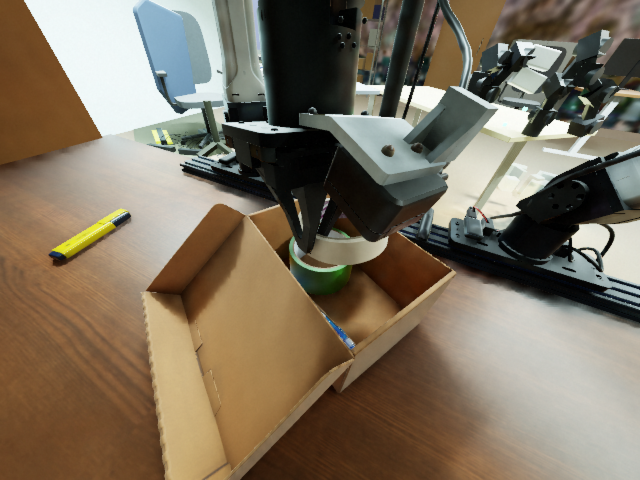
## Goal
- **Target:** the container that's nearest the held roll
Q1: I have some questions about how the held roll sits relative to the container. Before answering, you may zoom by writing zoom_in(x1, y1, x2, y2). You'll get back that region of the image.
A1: zoom_in(160, 100, 500, 440)
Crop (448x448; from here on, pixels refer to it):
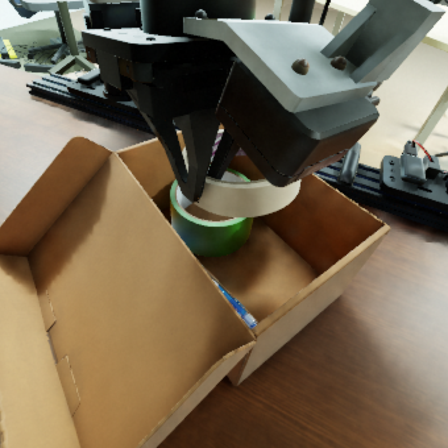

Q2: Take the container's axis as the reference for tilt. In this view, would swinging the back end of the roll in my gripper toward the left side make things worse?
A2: Yes

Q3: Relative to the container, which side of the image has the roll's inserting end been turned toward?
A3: Right

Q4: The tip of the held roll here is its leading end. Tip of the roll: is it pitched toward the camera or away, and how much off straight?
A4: Toward, 6°

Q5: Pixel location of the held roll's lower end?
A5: (240, 179)

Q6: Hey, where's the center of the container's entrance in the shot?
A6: (237, 186)

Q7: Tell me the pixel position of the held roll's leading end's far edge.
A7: (246, 152)

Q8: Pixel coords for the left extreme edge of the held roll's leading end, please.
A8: (185, 177)

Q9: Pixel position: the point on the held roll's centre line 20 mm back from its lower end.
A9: (240, 157)

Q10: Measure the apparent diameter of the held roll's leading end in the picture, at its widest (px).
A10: 115 px

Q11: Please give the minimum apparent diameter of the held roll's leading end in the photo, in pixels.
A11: 65 px

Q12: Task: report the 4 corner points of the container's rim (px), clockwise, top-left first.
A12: (116, 153), (230, 117), (383, 226), (251, 331)

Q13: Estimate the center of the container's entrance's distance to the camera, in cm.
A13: 23.6 cm

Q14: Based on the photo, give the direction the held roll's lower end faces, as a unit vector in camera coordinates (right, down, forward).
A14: [0.06, 0.82, 0.58]

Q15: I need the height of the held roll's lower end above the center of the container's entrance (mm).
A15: 8.9 mm

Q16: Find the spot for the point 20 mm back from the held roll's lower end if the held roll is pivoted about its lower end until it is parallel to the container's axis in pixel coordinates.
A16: (244, 159)

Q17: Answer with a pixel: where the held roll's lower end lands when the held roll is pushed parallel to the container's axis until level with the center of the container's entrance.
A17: (239, 188)
